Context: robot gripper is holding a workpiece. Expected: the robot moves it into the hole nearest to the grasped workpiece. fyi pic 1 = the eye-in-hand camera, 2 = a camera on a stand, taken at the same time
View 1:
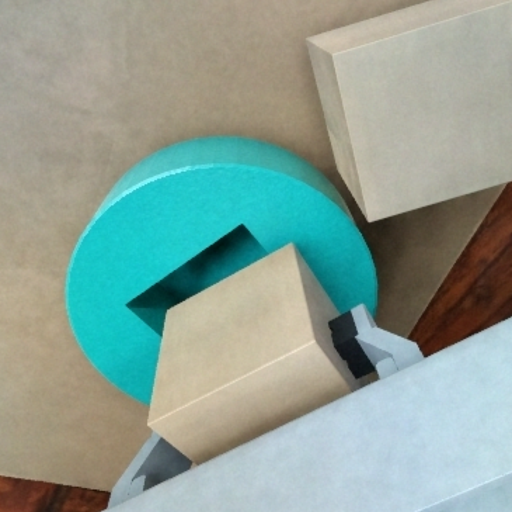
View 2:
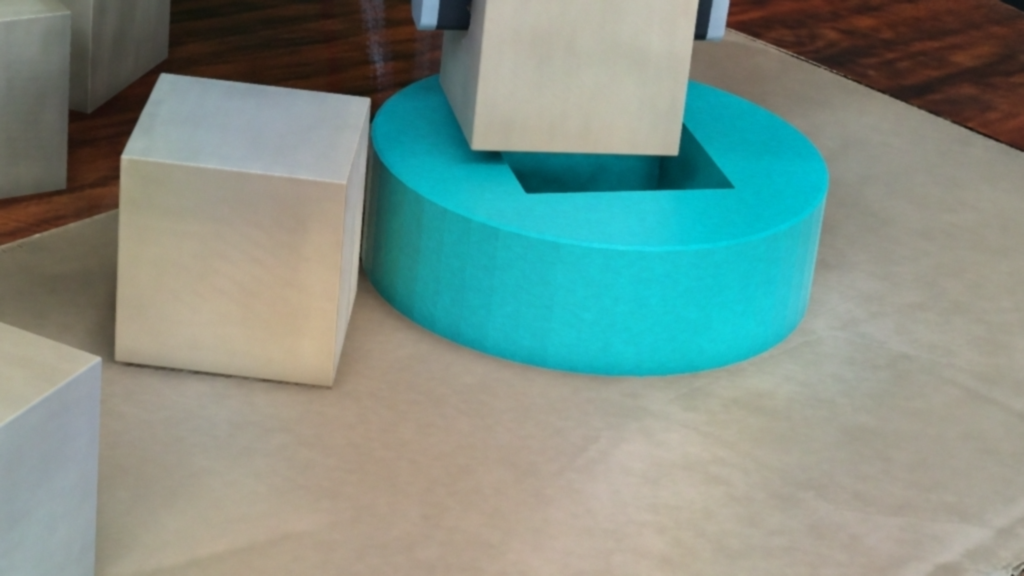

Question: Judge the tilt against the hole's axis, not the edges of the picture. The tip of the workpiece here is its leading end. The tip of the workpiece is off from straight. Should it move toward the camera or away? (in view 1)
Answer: away
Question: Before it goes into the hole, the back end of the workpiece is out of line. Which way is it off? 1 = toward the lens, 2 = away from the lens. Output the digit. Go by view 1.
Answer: 2
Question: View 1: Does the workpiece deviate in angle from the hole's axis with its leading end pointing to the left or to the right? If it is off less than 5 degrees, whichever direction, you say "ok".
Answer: ok
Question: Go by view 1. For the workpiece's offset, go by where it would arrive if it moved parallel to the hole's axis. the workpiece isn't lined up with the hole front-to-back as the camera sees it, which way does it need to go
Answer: forward, toward the camera
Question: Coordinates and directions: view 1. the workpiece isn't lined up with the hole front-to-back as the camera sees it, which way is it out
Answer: back, away from the camera
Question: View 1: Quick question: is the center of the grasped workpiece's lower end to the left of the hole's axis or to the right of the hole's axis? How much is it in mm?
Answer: 15.6 mm right
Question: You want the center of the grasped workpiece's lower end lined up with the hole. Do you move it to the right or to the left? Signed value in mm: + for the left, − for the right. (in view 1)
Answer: 15.6
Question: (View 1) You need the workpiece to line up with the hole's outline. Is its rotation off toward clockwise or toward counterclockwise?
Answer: It's off toward clockwise.
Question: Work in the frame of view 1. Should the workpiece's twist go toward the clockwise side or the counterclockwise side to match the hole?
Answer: counterclockwise
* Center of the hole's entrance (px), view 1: [228, 312]
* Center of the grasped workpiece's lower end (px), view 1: [264, 322]
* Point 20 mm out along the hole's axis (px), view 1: [227, 341]
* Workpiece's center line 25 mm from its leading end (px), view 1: [269, 363]
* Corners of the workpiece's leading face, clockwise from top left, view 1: [166, 310], [292, 241], [353, 333], [242, 389]
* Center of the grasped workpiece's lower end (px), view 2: [555, 118]
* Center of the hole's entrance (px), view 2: [600, 146]
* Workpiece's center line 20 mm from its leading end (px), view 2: [562, 53]
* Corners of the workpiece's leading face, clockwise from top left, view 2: [438, 82], [633, 88], [678, 156], [470, 151]
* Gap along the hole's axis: 4.0 mm
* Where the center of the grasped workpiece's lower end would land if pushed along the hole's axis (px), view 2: [554, 131]
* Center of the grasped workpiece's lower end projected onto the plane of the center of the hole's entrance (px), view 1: [264, 316]
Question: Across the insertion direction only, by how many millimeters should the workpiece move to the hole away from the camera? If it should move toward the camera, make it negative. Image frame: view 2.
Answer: -7.4 mm
